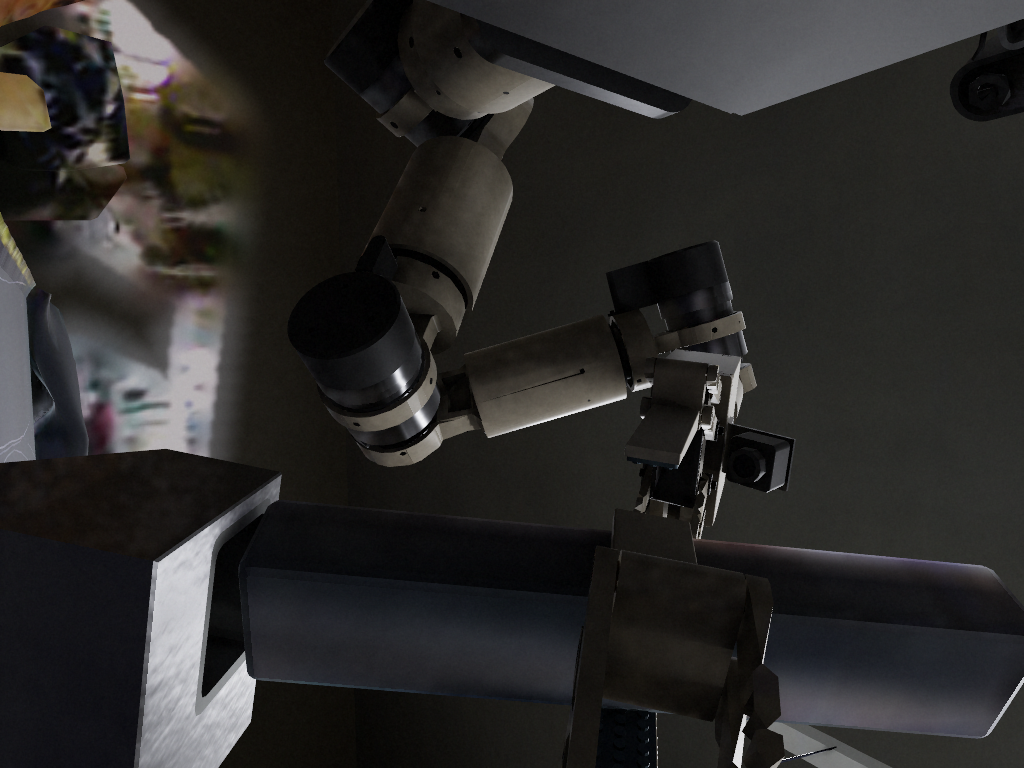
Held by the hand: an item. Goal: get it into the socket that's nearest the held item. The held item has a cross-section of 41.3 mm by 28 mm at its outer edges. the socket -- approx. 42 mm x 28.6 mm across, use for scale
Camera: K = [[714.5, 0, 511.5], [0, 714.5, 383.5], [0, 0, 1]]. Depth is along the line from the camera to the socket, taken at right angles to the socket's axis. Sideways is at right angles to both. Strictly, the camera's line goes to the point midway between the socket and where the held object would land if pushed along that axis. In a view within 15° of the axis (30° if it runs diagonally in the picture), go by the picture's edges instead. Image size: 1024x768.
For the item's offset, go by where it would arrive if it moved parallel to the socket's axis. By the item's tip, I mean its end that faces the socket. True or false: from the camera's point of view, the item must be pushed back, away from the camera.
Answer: True

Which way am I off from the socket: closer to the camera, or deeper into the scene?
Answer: Closer to the camera.

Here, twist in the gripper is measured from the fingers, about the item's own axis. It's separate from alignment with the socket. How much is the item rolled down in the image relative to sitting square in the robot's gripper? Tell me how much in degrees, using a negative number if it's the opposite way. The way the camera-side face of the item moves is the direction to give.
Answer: 8

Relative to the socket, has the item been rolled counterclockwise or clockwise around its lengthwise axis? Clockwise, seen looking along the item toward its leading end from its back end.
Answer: Counterclockwise

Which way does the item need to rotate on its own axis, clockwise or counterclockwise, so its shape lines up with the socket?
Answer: Clockwise

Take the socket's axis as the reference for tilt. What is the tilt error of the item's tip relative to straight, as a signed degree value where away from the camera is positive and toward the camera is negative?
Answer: -4°

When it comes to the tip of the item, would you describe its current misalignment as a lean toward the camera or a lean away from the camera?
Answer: Toward

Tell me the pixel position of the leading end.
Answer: (256, 587)

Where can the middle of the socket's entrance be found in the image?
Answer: (235, 601)

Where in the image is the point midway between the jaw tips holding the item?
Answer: (634, 600)

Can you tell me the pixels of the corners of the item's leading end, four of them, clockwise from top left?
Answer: (268, 498), (273, 604), (243, 679), (233, 566)

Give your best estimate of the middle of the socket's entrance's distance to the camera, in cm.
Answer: 21.3 cm

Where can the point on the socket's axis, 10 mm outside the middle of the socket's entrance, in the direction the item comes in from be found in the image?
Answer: (271, 608)

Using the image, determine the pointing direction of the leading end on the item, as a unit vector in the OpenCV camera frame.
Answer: [-0.99, -0.10, -0.05]

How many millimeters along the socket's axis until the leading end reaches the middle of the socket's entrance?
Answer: 4.9 mm

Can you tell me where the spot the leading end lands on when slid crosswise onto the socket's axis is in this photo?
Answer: (252, 604)

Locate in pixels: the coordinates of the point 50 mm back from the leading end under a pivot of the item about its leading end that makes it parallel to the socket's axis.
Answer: (438, 625)

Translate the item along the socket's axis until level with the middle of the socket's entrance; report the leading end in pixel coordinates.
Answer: (238, 583)
